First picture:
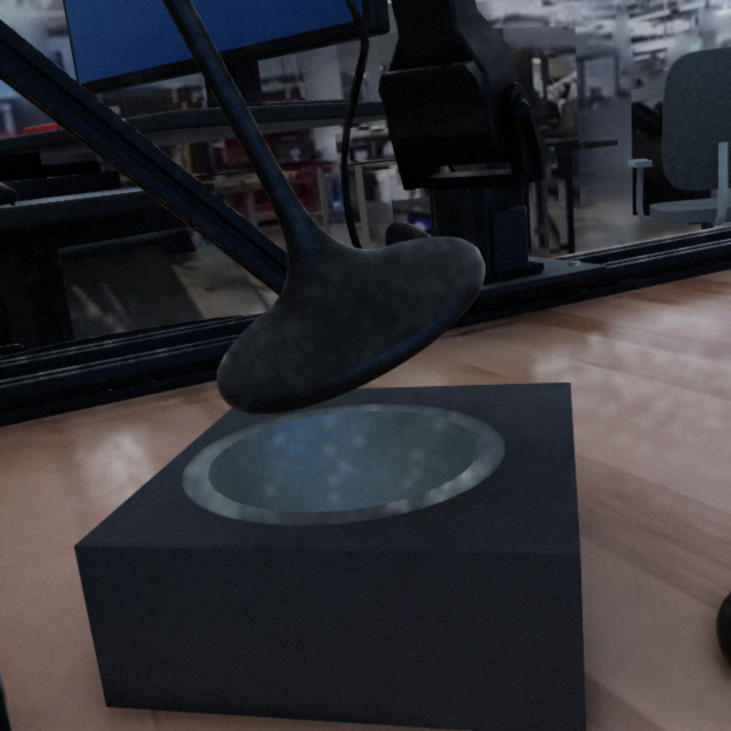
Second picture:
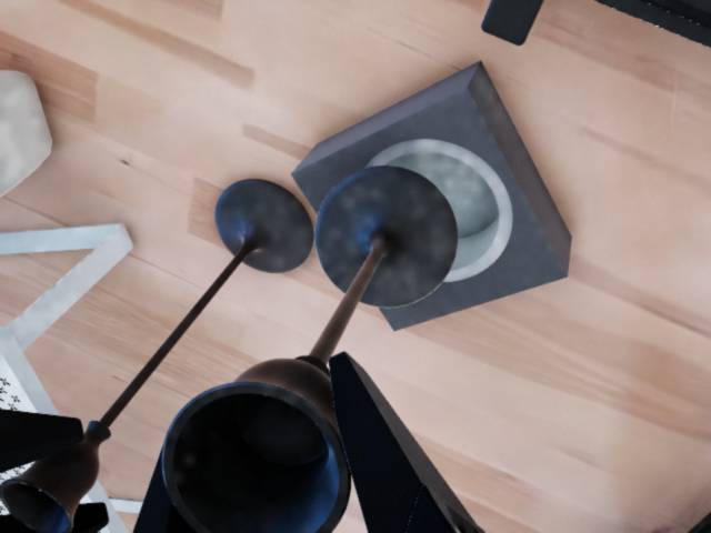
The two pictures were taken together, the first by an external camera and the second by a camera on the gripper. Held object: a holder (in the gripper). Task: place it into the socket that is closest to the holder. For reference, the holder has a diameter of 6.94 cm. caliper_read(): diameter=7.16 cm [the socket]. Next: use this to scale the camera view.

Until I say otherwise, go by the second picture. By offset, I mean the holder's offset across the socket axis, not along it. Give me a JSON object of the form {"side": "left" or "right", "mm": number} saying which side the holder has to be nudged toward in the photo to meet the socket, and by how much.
{"side": "right", "mm": 15.3}
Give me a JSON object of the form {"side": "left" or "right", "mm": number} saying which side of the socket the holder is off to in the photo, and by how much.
{"side": "left", "mm": 15.3}
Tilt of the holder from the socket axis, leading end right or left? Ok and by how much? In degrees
left, 1°
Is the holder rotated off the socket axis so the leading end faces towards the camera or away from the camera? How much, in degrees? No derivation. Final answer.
away, 23°
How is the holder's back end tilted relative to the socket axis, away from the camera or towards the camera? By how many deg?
towards, 23°
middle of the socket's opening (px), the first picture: [343, 453]
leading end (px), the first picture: [352, 327]
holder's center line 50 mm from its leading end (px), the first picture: [249, 135]
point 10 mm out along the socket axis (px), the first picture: [339, 418]
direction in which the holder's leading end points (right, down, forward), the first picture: [0.44, 0.81, 0.38]
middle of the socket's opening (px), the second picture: [430, 214]
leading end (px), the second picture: [386, 236]
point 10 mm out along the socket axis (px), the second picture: [426, 224]
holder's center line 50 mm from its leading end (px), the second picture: [374, 258]
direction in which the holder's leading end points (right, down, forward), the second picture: [0.14, -0.22, 0.97]
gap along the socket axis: 36.9 mm
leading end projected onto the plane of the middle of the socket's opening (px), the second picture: [404, 201]
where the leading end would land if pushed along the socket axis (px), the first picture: [366, 471]
